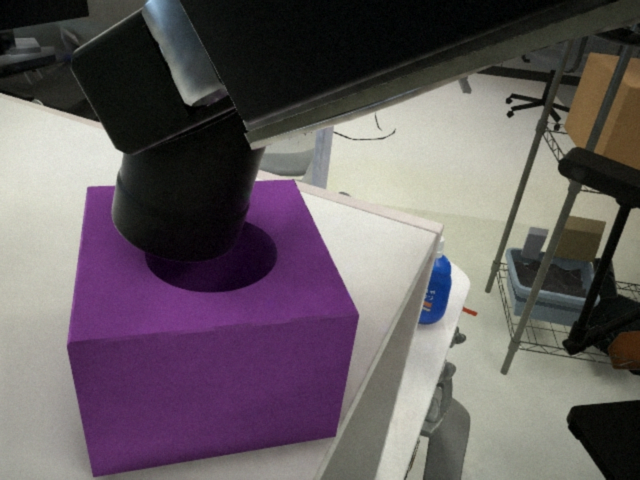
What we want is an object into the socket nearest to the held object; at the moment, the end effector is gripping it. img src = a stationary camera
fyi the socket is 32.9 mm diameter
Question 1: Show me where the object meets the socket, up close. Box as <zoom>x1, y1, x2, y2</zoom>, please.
<zoom>0, 60, 340, 400</zoom>
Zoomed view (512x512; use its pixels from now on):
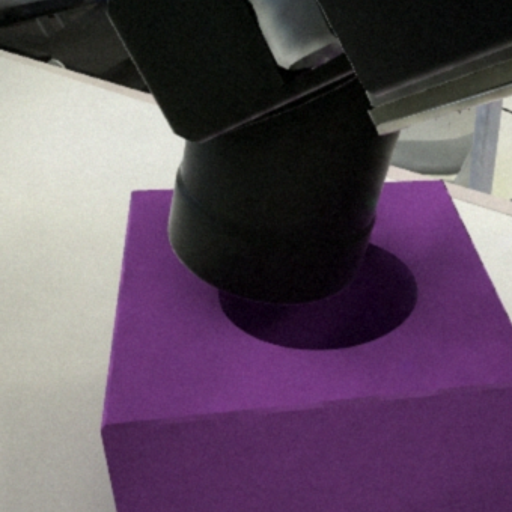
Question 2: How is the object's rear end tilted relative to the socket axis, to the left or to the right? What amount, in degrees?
13° right
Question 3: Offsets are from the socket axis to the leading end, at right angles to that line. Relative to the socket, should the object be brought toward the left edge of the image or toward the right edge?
It should be brought toward the right edge.
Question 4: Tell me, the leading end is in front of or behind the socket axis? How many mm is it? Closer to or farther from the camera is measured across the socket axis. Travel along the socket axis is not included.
6.3 mm behind
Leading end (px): [265, 251]
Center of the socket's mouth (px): [320, 287]
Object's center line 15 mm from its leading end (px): [284, 175]
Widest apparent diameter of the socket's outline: 200 px
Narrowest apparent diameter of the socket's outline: 115 px
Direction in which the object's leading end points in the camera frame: [-0.33, 0.80, 0.51]
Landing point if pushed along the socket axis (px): [266, 267]
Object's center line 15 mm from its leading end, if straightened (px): [262, 171]
